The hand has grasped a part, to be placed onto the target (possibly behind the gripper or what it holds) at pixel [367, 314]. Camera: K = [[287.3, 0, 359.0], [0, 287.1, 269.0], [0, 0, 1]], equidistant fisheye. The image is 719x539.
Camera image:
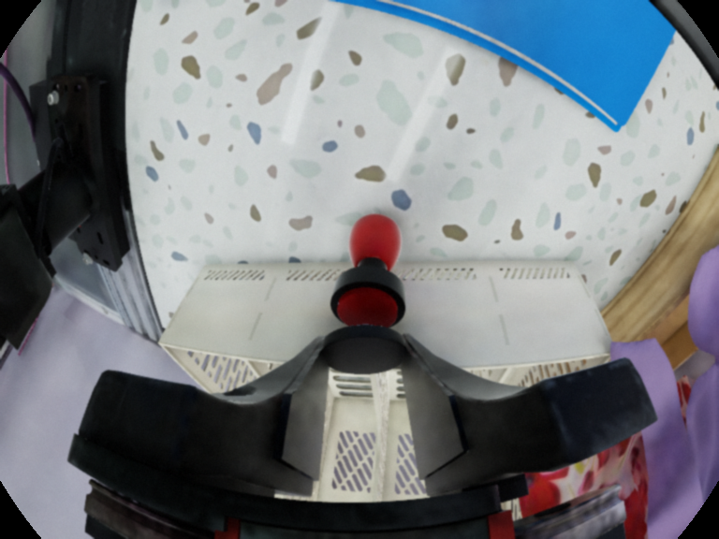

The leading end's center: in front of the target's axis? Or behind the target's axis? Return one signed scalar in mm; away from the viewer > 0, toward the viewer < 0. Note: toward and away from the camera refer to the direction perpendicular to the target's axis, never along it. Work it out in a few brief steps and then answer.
Leading end at [363, 346], target at [367, 314]
Gap along the axis ≈ 17.5 mm
Pushed straight on, it lands at [367, 318]
Its miss has a component of 3.9 px away from the viewer
Scale that way ≈ 1.22 px/mm
Offset = 3.9 / 1.22 = 3.2 mm
Final answer: 3.2

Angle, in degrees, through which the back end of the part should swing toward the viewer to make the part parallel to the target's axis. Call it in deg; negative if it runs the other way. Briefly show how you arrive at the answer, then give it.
If it were straight, the part would be seen about 57° from end-on
It's seen about 62° from end-on
Its back end leans 62 - 57 = 5° away from the viewer, so its leading end points toward the viewer
Final answer: 5

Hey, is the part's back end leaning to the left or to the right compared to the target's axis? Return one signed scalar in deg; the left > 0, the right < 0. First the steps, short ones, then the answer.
Leading end at [363, 346]
10 mm back along its center line: [364, 365]
If it were straight, that would be at [361, 364]
The difference has a component of 2.7 px to the right
At about 2.18 px/mm, that's 2.7 / 2.18 = 1.2 mm
Its back end leans asin(1.2 / 10) = 7° that way, so its leading end points to the left
Final answer: -7
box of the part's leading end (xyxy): [322, 323, 405, 363]
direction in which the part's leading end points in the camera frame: [-0.01, -0.72, 0.69]
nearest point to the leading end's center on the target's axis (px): [363, 342]
